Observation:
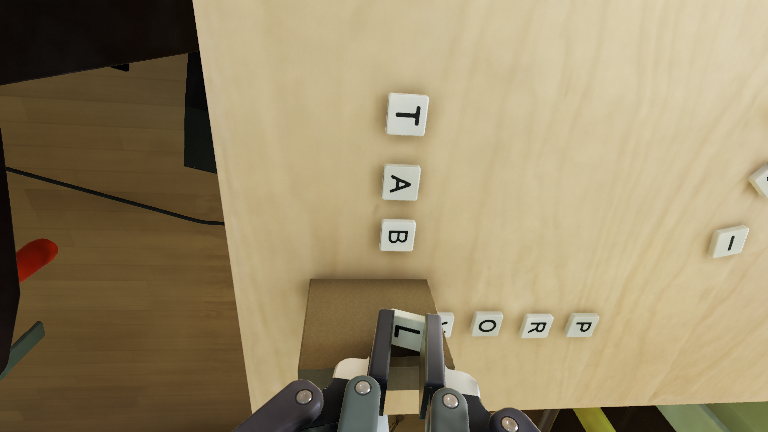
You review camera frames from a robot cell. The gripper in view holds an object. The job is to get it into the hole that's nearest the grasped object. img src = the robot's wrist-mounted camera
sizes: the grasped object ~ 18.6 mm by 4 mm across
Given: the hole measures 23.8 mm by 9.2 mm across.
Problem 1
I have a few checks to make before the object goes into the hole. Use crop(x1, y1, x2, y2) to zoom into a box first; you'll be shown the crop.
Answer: crop(340, 270, 450, 380)
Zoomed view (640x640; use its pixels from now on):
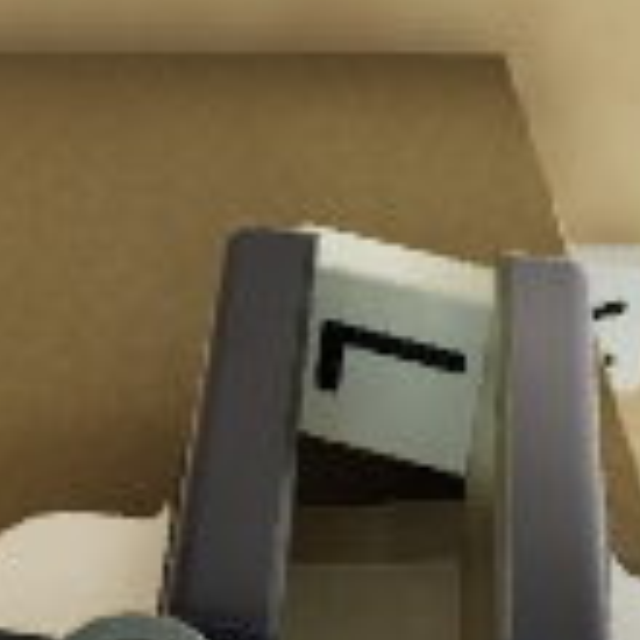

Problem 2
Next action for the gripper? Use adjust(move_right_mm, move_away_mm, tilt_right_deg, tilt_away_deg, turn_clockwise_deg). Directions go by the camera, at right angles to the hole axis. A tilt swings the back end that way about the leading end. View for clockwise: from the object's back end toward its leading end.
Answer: adjust(-1.8, -0.1, 0, 2, -20)

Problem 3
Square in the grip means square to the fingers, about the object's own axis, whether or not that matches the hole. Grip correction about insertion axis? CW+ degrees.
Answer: -9°

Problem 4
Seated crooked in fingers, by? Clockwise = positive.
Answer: +9°

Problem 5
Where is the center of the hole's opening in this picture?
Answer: [356, 458]

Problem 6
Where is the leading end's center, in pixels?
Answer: [381, 437]

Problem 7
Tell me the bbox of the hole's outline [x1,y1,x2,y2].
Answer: [205, 412, 512, 506]

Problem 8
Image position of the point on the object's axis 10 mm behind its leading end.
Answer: [395, 347]

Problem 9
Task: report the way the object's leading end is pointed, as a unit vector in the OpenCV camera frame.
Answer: [-0.07, 0.87, 0.48]

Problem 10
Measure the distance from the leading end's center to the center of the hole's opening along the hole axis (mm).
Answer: 2.7

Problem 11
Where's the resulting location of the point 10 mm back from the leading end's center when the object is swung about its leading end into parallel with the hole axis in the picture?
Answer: [395, 344]

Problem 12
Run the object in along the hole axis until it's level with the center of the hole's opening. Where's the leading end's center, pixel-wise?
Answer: [378, 461]
